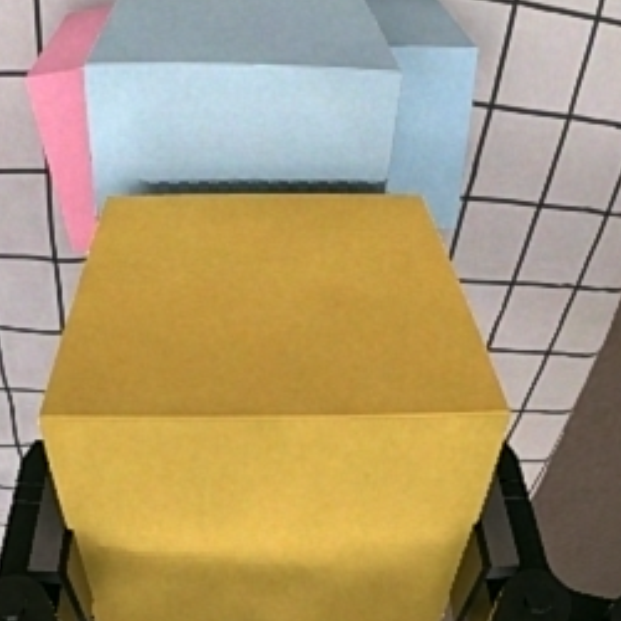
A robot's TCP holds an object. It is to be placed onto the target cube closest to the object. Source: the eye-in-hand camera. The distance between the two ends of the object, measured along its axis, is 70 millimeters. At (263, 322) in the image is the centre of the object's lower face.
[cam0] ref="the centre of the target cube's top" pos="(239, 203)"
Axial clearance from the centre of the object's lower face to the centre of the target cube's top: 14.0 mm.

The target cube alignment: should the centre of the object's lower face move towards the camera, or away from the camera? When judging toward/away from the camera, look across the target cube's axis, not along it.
Towards

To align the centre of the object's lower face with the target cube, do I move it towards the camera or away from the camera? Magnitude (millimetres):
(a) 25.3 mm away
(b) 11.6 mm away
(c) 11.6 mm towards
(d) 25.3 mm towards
d

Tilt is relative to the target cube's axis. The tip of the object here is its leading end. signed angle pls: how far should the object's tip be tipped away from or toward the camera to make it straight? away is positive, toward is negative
-4°

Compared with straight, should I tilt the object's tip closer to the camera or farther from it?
Closer to the camera.

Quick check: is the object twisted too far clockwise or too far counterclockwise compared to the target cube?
counterclockwise

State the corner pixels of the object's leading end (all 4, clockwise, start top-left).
(105, 194), (422, 193), (389, 423), (134, 425)

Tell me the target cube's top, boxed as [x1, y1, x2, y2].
[80, 63, 407, 320]

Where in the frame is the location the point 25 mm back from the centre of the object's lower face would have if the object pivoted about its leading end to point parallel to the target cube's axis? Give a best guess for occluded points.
(266, 396)

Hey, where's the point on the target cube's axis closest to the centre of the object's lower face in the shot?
(239, 236)

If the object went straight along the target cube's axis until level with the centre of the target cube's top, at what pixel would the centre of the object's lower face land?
(262, 286)
